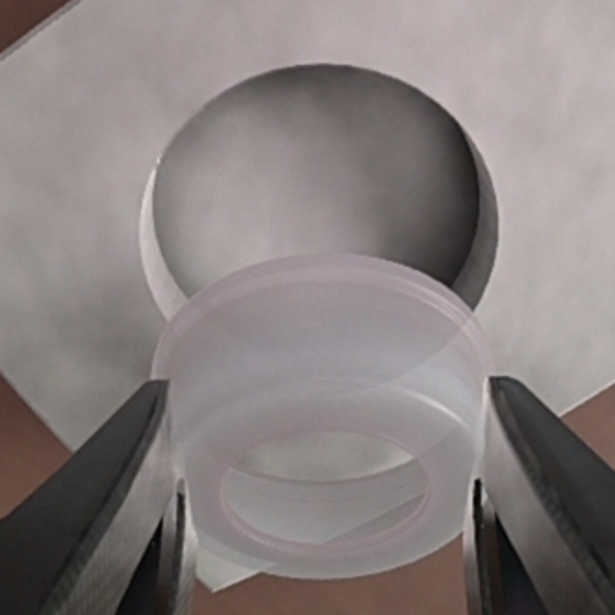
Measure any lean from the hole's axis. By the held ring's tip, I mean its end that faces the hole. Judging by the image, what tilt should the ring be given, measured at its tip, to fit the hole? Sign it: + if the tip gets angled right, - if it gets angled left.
-2°
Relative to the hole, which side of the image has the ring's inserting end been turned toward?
Right
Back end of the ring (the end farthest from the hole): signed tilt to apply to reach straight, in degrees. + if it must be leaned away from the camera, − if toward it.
-13°
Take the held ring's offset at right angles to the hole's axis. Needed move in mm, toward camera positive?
18 mm
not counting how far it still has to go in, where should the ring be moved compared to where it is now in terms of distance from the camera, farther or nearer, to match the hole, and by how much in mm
nearer, 18 mm
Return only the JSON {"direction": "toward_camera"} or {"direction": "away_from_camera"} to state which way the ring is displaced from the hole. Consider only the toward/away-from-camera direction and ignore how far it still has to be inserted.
{"direction": "away_from_camera"}
